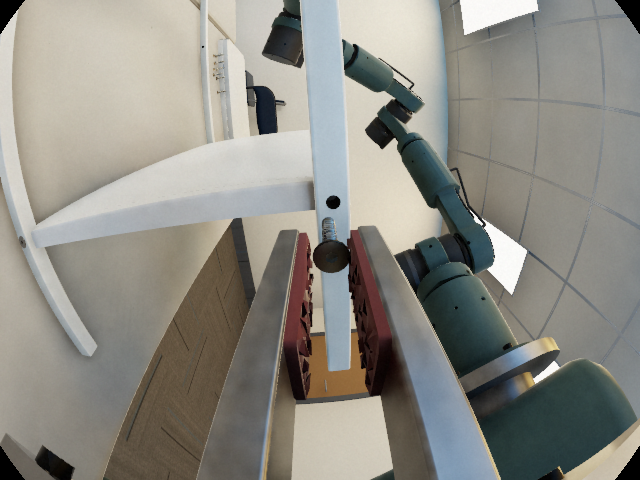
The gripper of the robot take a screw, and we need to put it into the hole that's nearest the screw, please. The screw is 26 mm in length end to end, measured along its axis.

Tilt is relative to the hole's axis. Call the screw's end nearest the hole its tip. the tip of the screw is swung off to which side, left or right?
right
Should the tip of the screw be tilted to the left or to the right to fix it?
The tip should be tilted to the left.
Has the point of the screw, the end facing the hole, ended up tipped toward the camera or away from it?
Away from it
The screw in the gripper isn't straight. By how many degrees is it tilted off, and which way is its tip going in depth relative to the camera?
2.1°, tip away from the camera
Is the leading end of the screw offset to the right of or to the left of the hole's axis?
left
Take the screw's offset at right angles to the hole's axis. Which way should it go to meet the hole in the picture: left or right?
Right
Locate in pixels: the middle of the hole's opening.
[333, 202]
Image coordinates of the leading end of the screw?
[328, 222]
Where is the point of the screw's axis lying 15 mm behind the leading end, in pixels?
[329, 240]
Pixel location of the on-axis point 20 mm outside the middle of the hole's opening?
[339, 219]
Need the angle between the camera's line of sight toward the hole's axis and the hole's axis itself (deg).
19.6 deg
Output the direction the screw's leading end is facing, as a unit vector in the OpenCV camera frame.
[-0.01, -0.43, 0.90]
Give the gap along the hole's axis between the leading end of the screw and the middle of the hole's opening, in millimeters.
20.5 mm
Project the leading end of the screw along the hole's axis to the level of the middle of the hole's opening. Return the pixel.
[323, 204]
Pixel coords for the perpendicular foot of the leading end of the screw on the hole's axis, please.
[339, 220]
